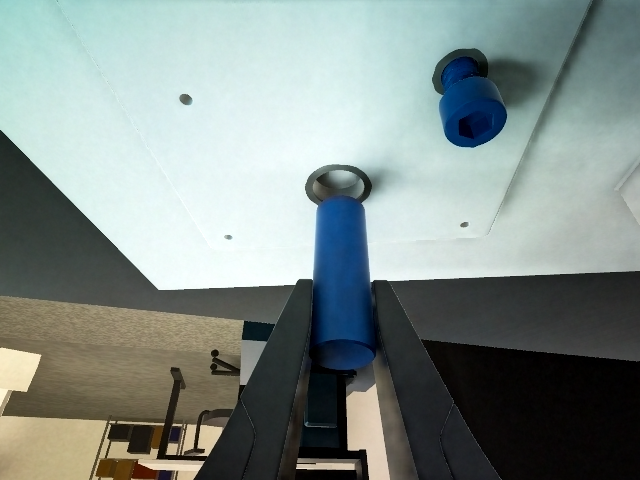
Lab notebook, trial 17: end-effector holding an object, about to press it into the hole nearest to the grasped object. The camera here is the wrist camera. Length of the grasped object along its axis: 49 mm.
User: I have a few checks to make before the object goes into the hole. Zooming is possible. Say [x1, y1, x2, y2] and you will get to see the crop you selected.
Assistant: [200, 120, 470, 390]
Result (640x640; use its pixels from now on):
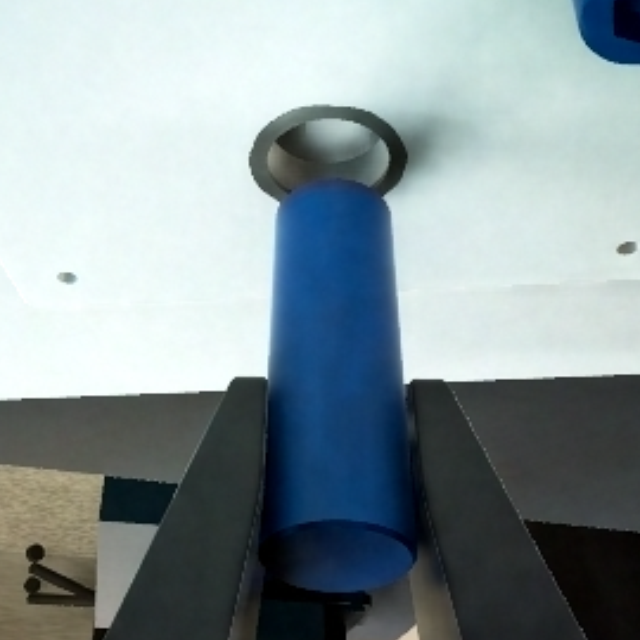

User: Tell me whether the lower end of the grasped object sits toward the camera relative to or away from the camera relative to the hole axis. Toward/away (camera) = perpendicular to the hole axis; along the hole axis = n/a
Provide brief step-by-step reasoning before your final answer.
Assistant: Leading end at (333, 220), hole at (328, 163)
Gap along the axis ≈ 7.4 mm
Pushed straight in, it lands at (332, 179)
Its miss has a component of 16.2 px away from the camera
Scale that way ≈ 4.81 px/mm
Offset = 16.2 / 4.81 = 3.4 mm
Final answer: Away

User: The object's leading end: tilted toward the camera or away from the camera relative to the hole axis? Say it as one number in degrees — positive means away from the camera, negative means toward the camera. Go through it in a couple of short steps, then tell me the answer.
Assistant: If it were straight, the object would be seen about 51° from end-on
It's seen about 44° from end-on
Its rear end leans 51 - 44 = 7° toward the camera, so its leading end points away from the camera
Final answer: 7

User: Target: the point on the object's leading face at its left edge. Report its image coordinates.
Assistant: (275, 221)

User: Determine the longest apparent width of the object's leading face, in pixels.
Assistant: 116 px

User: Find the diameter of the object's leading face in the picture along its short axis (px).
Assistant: 83 px

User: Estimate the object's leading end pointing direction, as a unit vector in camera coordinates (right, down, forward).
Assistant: [0.03, -0.74, 0.67]

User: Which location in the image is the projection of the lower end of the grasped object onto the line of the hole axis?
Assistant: (328, 204)

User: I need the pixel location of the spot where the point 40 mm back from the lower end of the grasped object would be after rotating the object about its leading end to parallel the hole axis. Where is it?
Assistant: (340, 498)
